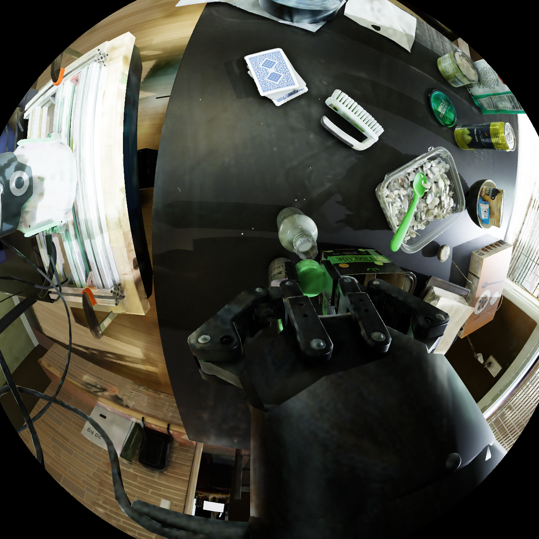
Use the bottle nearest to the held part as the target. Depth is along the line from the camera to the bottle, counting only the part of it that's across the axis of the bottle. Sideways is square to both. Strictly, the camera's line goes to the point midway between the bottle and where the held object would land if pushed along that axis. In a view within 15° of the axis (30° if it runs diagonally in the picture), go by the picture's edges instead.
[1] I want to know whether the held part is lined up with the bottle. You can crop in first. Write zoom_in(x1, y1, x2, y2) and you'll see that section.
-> zoom_in(250, 210, 350, 310)
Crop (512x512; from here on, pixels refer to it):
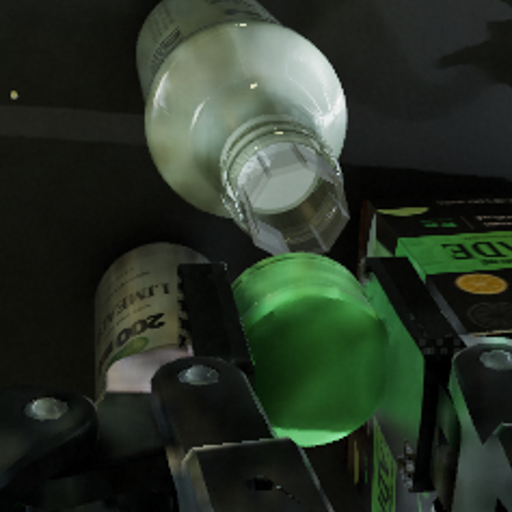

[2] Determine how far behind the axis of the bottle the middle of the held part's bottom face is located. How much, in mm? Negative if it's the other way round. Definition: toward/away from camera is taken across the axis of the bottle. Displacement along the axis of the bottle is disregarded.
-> 3.0

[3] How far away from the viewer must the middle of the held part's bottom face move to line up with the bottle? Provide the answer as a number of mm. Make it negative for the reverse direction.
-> -3.0
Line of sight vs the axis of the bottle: 22°
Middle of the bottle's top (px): (297, 212)

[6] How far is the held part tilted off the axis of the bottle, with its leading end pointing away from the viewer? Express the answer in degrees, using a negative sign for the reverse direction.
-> 0
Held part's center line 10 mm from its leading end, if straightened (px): (304, 352)
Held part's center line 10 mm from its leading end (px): (303, 352)
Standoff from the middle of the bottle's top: 34.0 mm
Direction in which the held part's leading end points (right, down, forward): [-0.01, -0.41, 0.91]
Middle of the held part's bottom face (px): (292, 324)
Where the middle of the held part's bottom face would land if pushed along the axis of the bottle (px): (260, 247)
